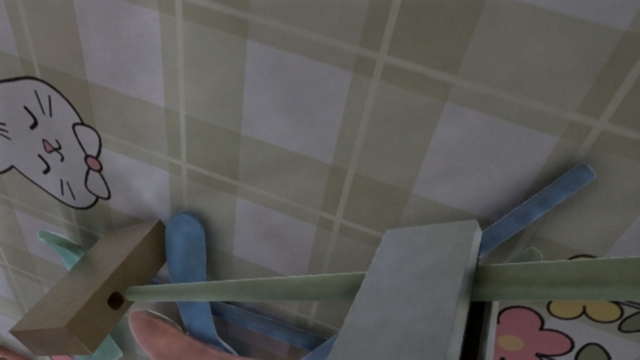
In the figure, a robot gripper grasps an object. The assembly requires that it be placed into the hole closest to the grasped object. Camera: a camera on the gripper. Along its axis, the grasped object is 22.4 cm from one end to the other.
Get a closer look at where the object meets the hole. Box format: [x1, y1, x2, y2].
[60, 240, 160, 340]
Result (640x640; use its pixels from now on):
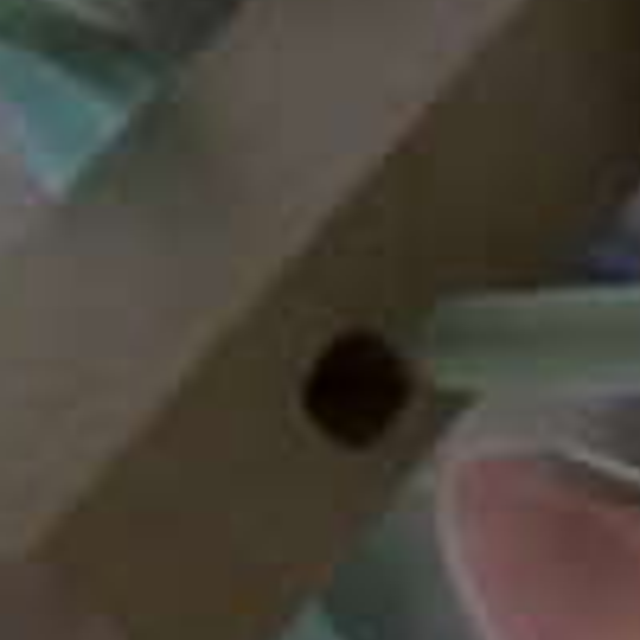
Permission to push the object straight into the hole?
No. Swing the object's rear end 3 degrees toward the top of the picture and 3 degrees to the far side, pivoting on its leading end. Shift the object 2.0 mm toward the bottom of the picture and 2.3 mm to the near side. Then guide it straight in.
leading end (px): [443, 344]
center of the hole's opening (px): [357, 389]
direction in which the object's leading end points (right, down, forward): [-0.81, 0.15, 0.56]
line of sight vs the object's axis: 33 degrees
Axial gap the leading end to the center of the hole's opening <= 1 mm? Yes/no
no
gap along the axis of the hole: 5.2 mm
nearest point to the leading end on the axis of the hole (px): [411, 383]
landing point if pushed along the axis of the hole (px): [389, 351]
